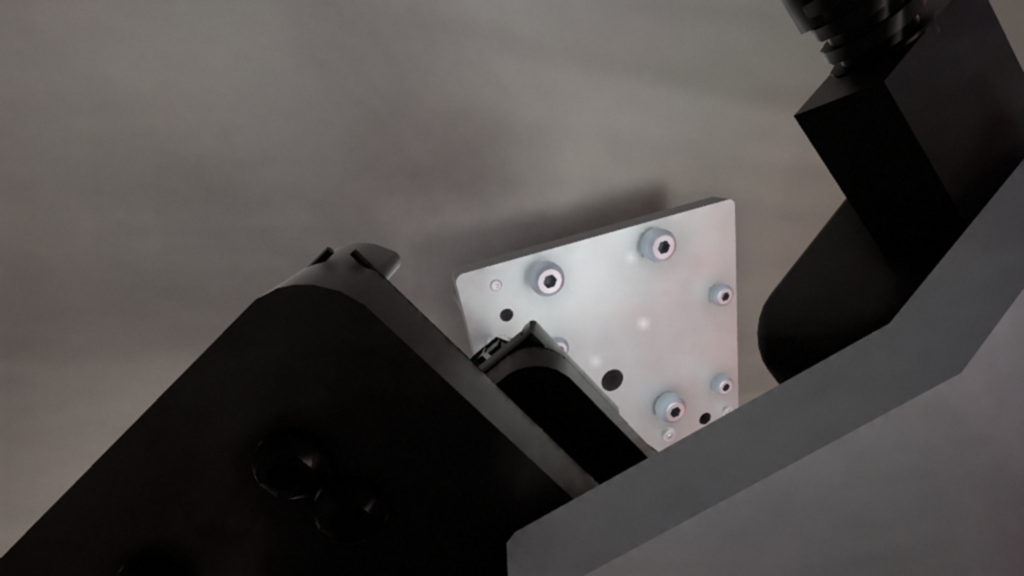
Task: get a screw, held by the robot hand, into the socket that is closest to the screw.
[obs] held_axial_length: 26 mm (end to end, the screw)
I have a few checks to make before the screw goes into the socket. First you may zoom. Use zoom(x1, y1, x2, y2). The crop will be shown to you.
zoom(450, 290, 550, 390)
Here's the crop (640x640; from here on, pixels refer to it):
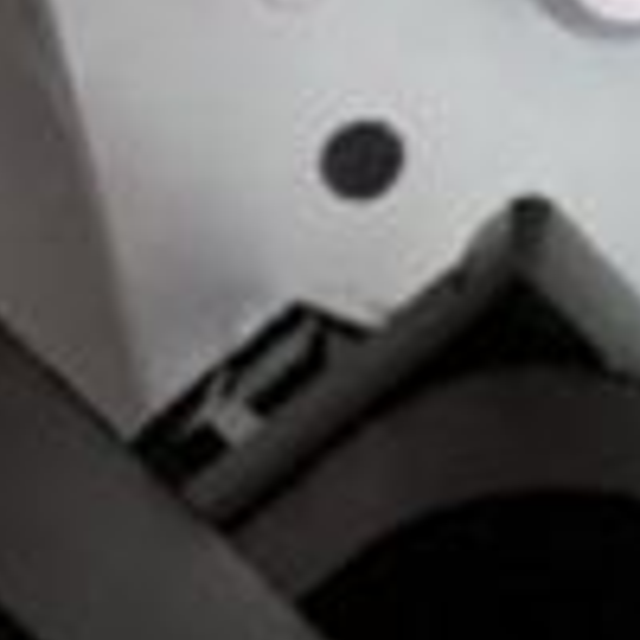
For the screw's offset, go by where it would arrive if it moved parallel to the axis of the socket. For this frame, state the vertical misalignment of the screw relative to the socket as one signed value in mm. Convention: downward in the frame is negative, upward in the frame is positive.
-9 mm
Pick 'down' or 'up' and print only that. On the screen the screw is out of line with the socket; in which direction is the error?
down
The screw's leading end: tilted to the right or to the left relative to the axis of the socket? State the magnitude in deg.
Unclear from this view: somewhere between 27.0° left and 24.0° right. I'd look again from closer, or from another side.
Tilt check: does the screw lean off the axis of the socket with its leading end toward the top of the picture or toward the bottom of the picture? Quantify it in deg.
Unclear from this view: somewhere between 33.0° up and 18.0° down. A closer look or another angle would help.
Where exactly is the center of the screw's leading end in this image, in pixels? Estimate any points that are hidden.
(270, 321)
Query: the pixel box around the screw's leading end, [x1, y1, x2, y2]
[237, 289, 302, 352]
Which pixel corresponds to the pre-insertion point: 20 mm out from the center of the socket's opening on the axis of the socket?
(471, 302)
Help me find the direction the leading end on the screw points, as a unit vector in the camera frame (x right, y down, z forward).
[-0.18, -0.15, 0.97]
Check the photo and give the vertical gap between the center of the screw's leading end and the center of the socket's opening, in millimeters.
1 mm
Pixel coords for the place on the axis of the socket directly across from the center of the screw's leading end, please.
(368, 168)
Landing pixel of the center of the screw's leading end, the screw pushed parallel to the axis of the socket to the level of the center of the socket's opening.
(264, 312)
